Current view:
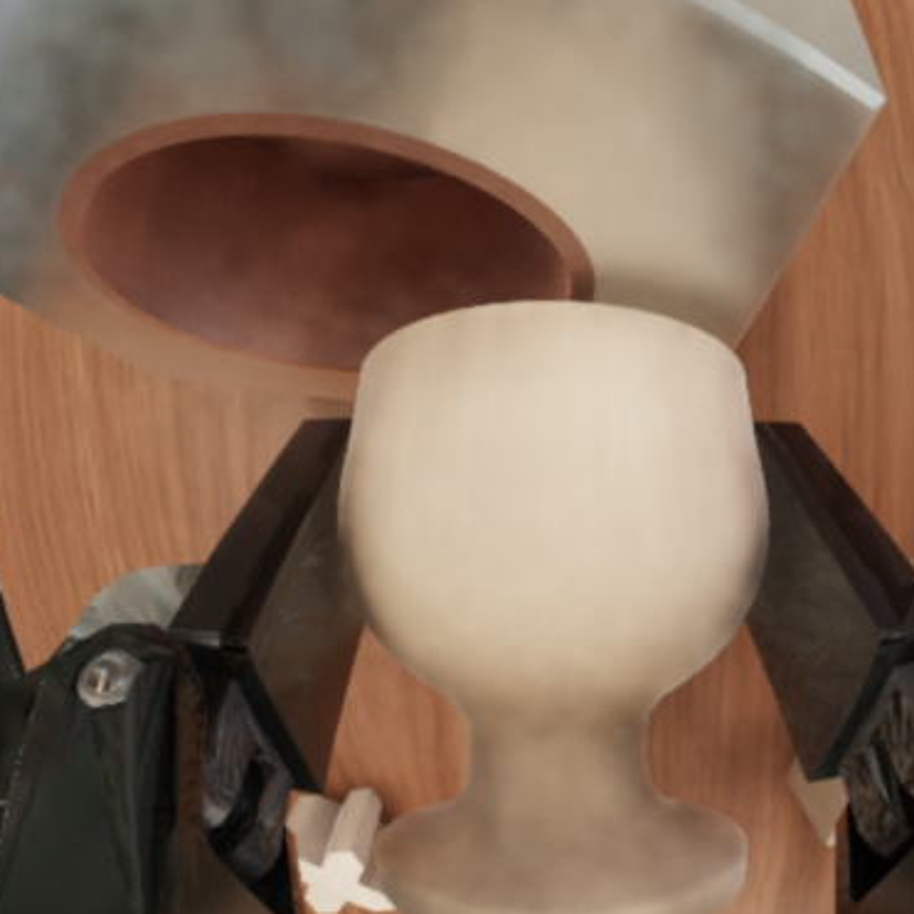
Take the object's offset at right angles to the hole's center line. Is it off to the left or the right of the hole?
right

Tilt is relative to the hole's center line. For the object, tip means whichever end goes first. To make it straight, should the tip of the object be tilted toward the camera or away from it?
The tip should be tilted 6° toward the camera.

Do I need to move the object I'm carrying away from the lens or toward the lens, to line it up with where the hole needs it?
I need to move it toward the lens.

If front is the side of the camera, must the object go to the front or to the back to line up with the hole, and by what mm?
To the front, 15.4 mm.

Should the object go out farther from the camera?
No
